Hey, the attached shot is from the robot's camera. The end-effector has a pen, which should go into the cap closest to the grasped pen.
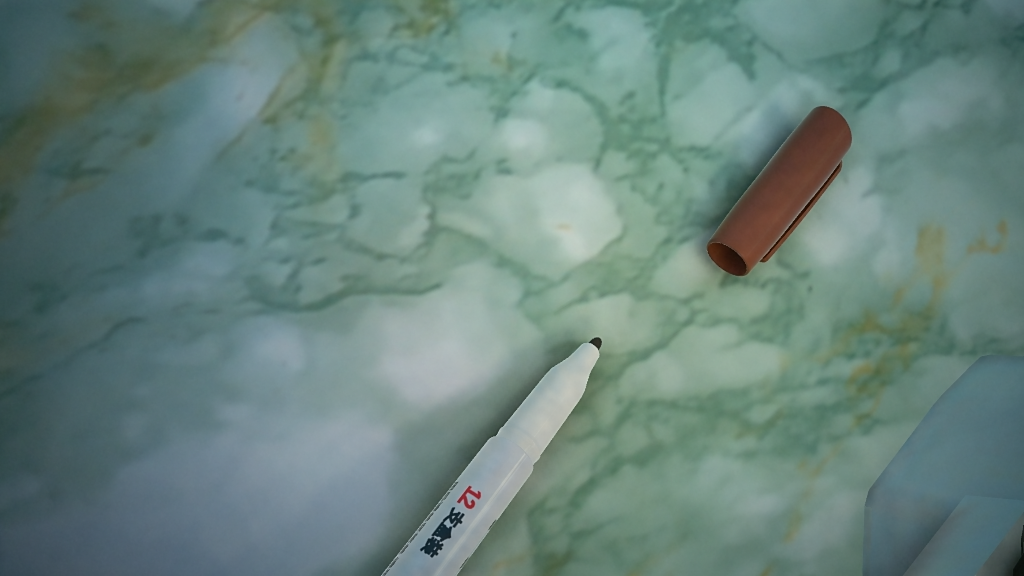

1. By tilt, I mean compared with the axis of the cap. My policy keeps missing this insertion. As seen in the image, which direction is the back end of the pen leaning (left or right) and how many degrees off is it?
Right, 2 degrees
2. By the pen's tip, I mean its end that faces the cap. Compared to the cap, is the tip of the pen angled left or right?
Left.
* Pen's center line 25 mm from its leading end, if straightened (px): (522, 431)
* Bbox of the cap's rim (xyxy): [708, 242, 746, 275]
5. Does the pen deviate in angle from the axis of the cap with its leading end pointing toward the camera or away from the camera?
Away
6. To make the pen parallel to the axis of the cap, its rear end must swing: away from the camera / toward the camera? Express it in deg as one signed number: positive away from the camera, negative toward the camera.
13
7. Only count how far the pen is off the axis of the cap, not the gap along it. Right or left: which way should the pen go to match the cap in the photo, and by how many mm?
Right, 10 mm
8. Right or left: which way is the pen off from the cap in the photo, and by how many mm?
Left, 10 mm
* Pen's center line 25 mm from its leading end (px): (532, 426)
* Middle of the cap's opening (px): (727, 259)
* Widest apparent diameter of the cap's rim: 45 px
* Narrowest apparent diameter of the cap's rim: 21 px
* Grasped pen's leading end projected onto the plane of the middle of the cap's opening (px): (689, 229)
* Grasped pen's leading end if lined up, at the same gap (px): (638, 370)
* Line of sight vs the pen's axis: 56°
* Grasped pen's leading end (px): (599, 338)
